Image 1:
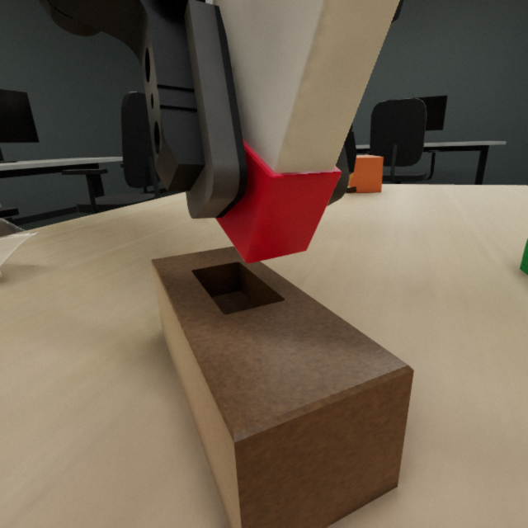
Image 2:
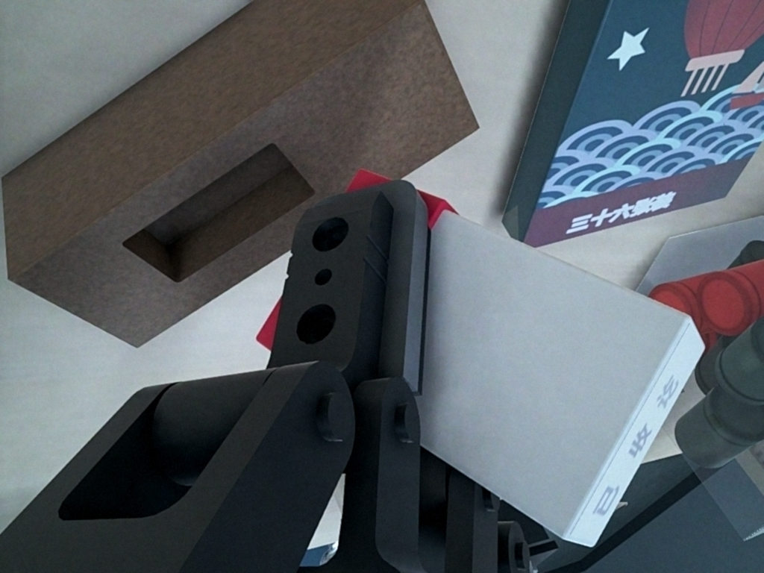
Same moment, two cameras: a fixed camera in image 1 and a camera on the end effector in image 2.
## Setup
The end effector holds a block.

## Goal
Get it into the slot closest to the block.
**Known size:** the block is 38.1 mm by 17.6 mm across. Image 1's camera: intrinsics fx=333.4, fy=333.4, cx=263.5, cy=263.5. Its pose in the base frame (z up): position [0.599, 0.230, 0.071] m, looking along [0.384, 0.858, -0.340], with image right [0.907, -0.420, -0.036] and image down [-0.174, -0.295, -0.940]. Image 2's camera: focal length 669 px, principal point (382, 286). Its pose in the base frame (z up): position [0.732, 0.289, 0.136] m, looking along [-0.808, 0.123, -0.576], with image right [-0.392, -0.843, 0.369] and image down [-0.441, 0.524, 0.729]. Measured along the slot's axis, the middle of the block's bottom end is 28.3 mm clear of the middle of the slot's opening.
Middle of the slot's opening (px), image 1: (232, 283)
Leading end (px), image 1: (241, 208)
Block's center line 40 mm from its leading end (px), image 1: (285, 30)
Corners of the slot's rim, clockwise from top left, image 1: (190, 270), (238, 261), (286, 300), (224, 315)
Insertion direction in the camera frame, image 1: [0.04, 0.94, 0.34]
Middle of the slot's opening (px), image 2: (222, 217)
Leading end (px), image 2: (334, 270)
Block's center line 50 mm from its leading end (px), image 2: (546, 385)
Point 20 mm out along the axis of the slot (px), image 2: (244, 282)
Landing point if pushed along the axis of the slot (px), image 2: (292, 179)
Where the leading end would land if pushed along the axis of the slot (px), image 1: (247, 305)
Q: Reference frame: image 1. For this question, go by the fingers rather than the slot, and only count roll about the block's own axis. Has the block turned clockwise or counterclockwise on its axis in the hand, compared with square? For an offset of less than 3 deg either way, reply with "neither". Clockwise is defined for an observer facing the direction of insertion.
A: Counterclockwise
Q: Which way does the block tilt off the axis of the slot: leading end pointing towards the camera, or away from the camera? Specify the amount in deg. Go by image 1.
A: Away, 25 deg
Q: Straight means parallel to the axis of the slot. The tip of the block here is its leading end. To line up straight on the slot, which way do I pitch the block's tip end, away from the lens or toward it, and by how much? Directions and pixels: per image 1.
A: Toward the lens, 25°
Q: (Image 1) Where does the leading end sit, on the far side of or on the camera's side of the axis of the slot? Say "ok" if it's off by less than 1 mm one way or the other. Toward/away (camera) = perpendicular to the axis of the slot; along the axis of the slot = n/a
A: Camera's side
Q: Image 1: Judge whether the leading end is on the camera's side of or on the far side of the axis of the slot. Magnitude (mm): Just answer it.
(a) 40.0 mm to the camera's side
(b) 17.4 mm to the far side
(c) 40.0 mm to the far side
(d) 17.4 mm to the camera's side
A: d
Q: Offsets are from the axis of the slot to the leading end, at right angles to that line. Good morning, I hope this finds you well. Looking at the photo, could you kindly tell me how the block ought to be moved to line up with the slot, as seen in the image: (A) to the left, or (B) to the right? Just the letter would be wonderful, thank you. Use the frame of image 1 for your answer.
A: A
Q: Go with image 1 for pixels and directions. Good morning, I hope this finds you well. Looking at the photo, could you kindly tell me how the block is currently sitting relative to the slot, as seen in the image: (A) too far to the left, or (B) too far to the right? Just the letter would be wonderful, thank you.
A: B
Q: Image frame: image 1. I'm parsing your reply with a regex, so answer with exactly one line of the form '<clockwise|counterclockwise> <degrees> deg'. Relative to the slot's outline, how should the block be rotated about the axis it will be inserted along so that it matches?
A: clockwise 8 deg
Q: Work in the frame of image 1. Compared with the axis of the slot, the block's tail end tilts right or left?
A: Right
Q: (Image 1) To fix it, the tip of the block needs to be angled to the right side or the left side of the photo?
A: It needs to be angled to the right side.
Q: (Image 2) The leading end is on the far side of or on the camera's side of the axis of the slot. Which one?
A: Camera's side
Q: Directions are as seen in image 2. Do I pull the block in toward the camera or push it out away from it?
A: Push it out away from the camera, 3.4 mm.
